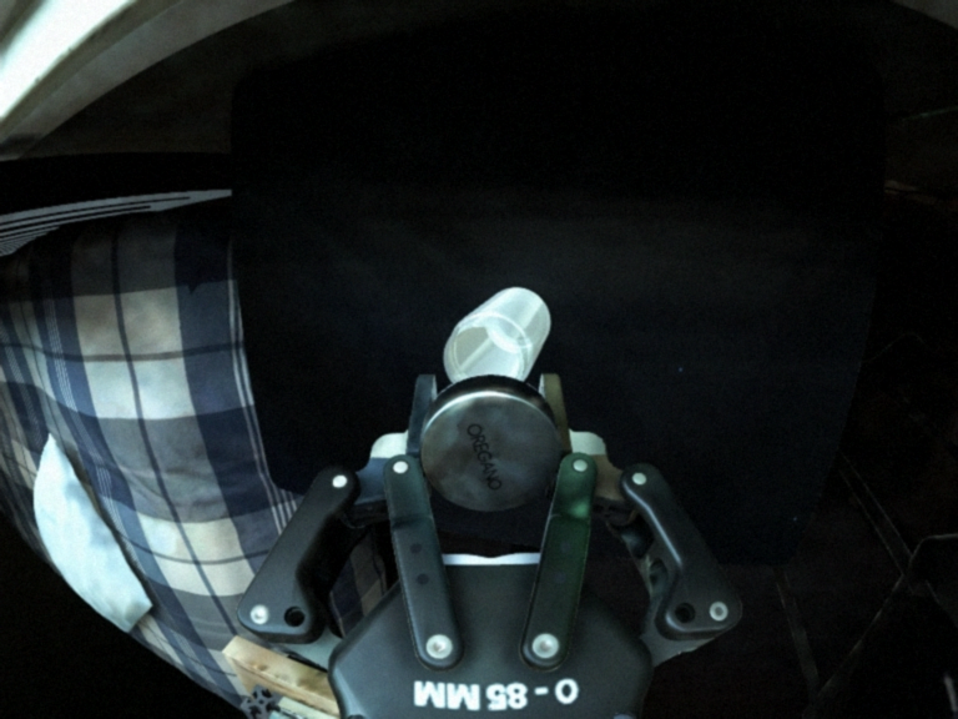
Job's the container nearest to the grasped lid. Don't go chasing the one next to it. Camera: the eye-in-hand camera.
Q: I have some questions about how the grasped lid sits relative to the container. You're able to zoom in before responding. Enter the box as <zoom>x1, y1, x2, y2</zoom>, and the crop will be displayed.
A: <zoom>390, 330, 710, 650</zoom>
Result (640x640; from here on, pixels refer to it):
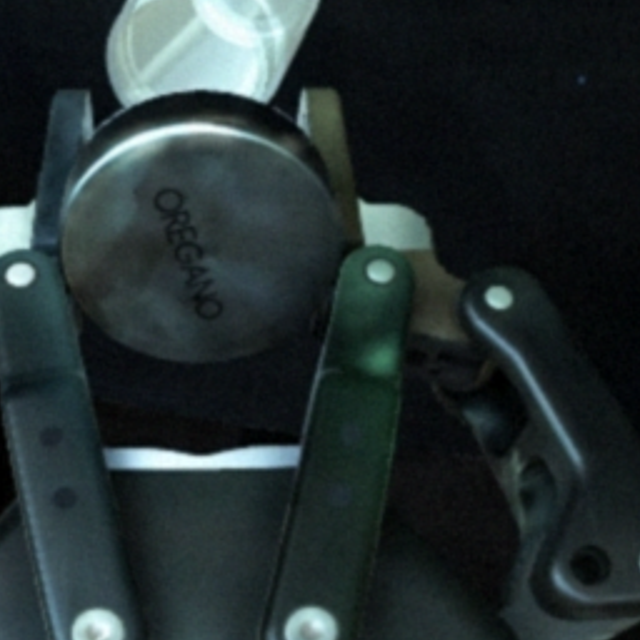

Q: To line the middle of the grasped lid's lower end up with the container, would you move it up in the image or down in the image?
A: Up

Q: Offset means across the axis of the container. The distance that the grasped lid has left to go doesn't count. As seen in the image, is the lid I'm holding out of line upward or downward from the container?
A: downward

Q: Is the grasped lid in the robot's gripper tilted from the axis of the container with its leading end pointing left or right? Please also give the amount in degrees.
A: Left, 15.5°

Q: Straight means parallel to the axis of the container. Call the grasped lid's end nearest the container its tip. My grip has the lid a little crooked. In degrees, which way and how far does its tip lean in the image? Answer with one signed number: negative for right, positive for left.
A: 15.5°
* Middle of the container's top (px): [184, 65]
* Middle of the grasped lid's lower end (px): [198, 210]
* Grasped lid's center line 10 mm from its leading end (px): [200, 243]
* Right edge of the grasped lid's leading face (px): [332, 207]
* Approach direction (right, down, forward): [0.26, -0.31, 0.91]
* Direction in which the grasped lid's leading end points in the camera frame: [0.00, -0.37, 0.93]
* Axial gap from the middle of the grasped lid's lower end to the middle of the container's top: 63.1 mm
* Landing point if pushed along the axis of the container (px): [266, 80]
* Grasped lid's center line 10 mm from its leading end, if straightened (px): [183, 239]
